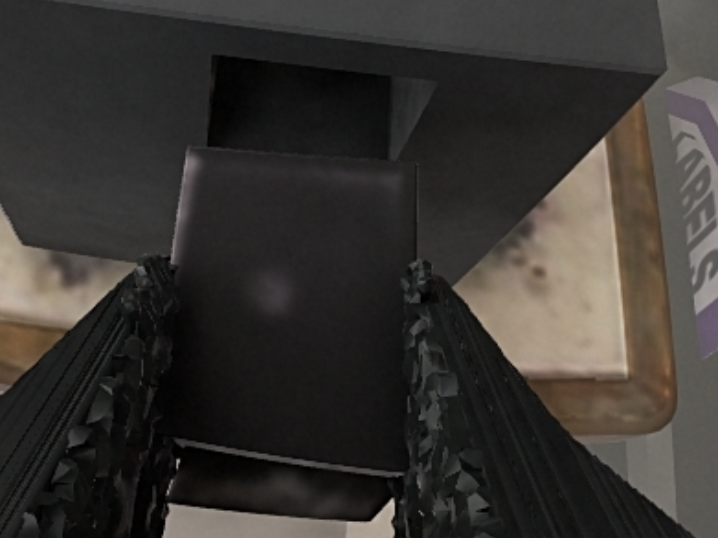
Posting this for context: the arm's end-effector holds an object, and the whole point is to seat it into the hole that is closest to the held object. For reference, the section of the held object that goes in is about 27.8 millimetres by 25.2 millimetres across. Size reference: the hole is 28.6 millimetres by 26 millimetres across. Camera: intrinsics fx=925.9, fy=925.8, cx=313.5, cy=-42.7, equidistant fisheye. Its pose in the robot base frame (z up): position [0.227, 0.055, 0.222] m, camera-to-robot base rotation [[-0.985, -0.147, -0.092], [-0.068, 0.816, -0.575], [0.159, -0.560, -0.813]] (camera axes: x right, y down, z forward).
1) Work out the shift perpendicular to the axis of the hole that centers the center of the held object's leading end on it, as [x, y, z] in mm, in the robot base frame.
[-0.4, 0.0, -1.9]
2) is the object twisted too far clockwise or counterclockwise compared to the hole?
counterclockwise
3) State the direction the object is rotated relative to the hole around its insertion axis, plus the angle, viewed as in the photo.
counterclockwise, 8°
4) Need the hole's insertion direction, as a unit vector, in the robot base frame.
[0.00, -1.00, 0.00]
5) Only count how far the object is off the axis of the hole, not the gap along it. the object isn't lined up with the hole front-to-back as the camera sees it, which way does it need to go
back, away from the camera
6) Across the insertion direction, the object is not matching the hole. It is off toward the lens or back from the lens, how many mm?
Toward the lens, 2 mm.
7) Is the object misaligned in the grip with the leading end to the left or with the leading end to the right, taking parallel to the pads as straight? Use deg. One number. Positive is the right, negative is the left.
2
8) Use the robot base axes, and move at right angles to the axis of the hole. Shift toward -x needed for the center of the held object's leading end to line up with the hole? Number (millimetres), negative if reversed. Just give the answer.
0
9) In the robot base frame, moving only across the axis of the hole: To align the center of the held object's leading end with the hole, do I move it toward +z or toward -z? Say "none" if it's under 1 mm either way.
-z
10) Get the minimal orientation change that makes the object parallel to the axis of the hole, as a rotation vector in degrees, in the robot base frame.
[1, 0, 1]
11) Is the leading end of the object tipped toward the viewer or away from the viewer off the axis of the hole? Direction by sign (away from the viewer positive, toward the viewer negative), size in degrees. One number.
-1
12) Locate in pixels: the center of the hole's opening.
(310, 120)
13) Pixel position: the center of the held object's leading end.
(304, 196)
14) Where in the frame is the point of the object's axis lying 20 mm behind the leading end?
(288, 360)
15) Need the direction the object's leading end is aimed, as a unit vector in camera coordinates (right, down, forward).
[0.08, -0.83, 0.56]
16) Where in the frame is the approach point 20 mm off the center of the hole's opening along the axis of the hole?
(298, 272)
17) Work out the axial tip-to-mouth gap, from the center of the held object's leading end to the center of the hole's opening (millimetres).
11
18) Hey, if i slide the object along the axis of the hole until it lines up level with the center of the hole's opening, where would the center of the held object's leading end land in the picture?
(310, 113)
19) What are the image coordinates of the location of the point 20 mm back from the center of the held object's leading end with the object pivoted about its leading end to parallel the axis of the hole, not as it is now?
(291, 360)
